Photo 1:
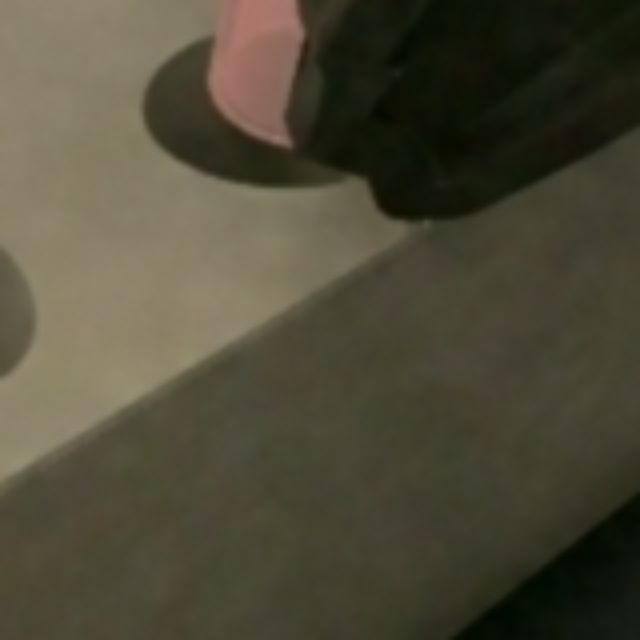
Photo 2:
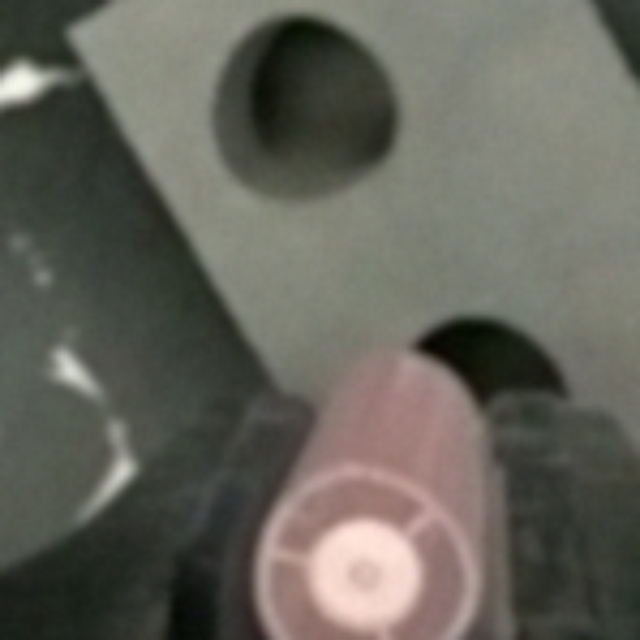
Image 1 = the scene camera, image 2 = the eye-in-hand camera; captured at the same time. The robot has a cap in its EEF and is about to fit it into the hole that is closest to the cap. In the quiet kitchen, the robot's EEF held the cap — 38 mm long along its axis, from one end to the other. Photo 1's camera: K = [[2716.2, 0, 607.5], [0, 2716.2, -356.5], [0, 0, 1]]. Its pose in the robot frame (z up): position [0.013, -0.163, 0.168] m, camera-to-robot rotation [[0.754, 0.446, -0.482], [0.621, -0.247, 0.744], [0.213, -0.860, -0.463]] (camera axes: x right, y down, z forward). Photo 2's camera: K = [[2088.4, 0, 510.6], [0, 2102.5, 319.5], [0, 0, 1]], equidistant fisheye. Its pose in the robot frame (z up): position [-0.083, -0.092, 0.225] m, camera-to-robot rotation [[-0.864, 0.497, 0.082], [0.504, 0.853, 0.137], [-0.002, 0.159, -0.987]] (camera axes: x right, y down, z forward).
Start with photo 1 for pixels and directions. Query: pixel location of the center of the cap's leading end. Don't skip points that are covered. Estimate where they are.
(315, 86)
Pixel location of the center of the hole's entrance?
(266, 109)
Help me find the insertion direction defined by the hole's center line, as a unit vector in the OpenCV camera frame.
[-0.21, 0.86, 0.46]
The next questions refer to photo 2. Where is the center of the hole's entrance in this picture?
(478, 408)
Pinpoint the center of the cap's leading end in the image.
(400, 430)
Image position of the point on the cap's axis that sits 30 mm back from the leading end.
(373, 537)
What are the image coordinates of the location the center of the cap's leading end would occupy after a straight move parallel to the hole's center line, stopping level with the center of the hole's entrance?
(404, 413)
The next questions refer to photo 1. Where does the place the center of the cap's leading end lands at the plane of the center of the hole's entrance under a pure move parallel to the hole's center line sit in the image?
(297, 174)
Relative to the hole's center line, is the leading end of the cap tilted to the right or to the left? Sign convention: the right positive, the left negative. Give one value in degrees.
0
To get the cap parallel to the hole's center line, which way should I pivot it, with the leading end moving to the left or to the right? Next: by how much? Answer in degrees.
0°
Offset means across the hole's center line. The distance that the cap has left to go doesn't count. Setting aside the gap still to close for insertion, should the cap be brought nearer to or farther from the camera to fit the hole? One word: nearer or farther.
farther
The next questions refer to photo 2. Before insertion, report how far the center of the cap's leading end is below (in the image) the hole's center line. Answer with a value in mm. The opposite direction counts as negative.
0
